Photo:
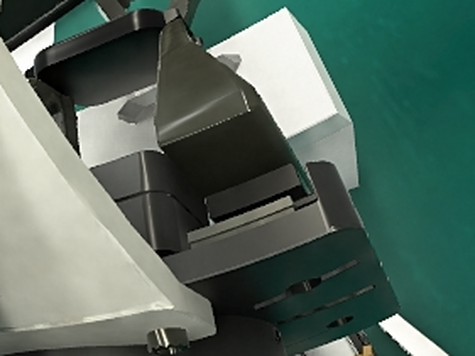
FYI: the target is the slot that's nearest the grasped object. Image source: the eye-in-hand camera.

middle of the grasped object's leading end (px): (139, 82)
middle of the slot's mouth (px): (177, 91)
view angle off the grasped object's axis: 32°
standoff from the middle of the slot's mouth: 25.4 mm
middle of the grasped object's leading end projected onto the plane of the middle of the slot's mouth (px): (173, 96)
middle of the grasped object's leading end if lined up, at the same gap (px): (144, 76)

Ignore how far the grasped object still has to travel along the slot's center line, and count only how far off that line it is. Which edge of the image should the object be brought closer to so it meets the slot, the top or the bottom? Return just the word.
top

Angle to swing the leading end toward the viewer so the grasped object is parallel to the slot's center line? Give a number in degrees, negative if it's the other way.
3

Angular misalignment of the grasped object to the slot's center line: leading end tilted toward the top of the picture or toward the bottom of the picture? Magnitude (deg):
down, 8°

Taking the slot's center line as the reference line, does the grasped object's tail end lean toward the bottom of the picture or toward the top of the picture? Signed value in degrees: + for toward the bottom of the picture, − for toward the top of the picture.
-8
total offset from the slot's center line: 2.6 mm
